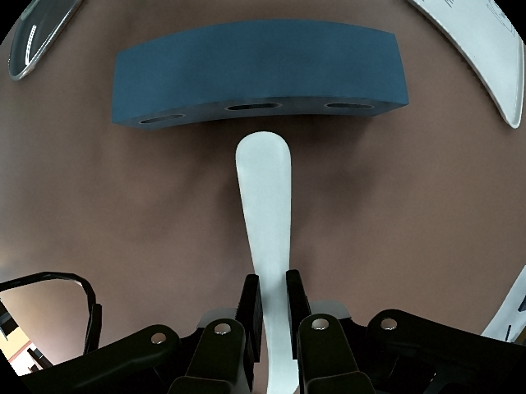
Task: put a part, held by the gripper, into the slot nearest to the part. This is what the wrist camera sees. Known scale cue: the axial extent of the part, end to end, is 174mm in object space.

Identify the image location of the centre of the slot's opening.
[253, 106]

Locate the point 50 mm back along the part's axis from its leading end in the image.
[269, 243]

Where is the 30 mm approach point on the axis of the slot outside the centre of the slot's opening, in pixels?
[257, 166]

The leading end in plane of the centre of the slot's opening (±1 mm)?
No

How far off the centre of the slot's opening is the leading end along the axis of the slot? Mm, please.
14.3 mm

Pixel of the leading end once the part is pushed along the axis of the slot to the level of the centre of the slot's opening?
[259, 101]

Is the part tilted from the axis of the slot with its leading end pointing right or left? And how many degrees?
Left, 1°

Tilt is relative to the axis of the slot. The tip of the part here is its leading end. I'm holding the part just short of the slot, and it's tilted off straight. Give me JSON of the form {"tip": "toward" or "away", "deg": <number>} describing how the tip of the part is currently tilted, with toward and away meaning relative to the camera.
{"tip": "away", "deg": 10}

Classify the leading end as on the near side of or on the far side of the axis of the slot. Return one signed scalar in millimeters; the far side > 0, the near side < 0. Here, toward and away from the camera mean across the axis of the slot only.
-8.7

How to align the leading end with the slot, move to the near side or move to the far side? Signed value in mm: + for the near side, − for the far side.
-8.7
